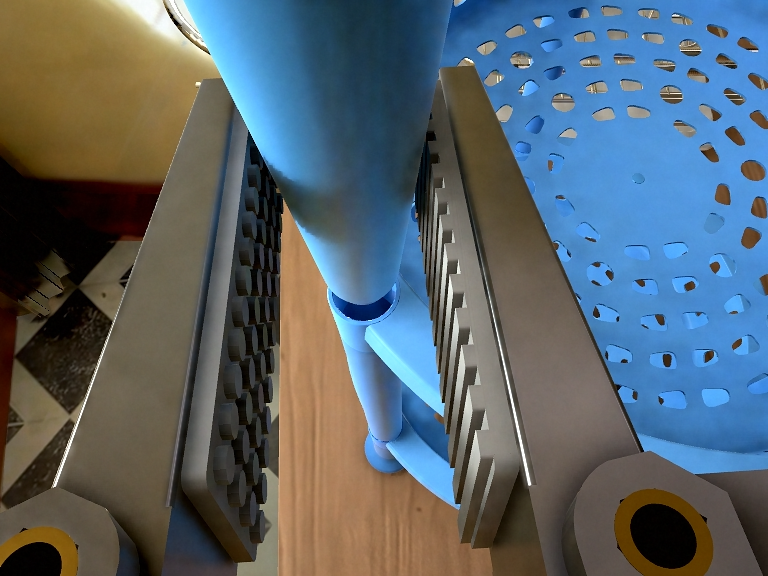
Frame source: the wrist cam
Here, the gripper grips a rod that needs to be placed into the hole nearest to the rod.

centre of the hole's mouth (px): [364, 290]
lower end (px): [362, 277]
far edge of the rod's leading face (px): [357, 249]
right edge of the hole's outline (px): [395, 285]
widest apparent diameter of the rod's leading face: 57 px
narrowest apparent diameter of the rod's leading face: 56 px
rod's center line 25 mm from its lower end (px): [360, 260]
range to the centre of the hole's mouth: 19.3 cm
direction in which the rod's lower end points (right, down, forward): [-0.01, 0.16, 0.99]
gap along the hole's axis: 5.4 mm
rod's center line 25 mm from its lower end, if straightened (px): [356, 239]
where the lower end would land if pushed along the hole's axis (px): [363, 284]
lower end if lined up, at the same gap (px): [362, 284]
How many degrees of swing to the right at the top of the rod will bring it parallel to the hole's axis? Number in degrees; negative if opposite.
0
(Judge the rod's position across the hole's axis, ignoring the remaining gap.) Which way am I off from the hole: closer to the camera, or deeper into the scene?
Deeper into the scene.
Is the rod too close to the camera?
No.
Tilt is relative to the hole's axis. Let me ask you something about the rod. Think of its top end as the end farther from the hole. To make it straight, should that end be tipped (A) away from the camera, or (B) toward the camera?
A
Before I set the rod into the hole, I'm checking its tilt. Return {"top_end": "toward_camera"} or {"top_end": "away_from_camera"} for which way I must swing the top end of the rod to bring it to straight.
{"top_end": "away_from_camera"}
